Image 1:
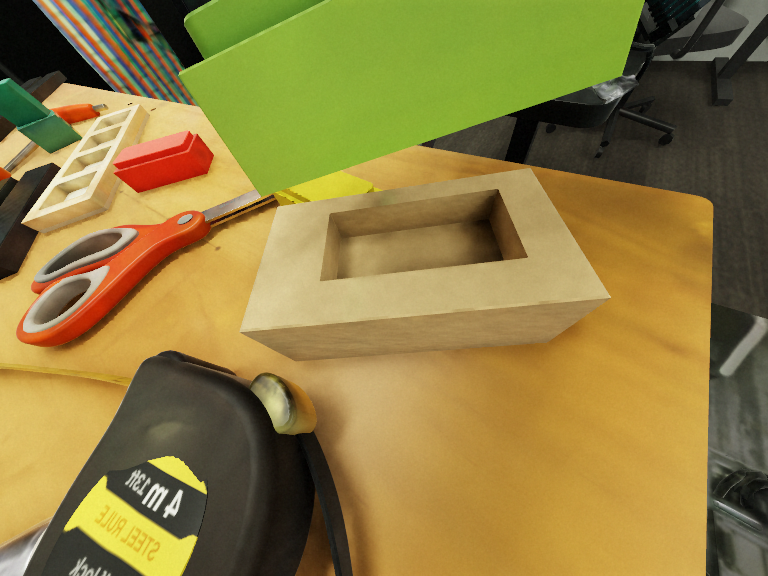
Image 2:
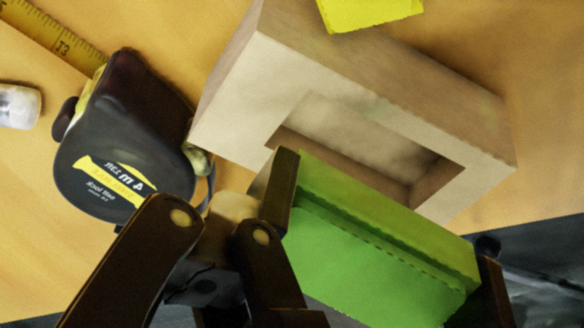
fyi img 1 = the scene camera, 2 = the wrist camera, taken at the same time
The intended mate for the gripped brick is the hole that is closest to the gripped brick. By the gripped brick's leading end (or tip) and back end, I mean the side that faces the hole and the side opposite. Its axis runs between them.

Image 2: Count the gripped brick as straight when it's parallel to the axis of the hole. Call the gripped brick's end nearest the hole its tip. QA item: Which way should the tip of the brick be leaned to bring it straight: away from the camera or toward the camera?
The tip should be leaned 16° toward the camera.

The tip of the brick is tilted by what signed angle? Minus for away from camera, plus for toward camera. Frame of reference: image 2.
-16°

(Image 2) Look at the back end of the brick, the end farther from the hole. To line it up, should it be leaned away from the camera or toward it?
Away

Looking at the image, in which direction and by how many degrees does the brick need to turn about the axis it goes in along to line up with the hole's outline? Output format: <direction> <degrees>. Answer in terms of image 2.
clockwise 2

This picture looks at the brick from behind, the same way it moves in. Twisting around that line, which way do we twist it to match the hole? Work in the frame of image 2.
Clockwise.
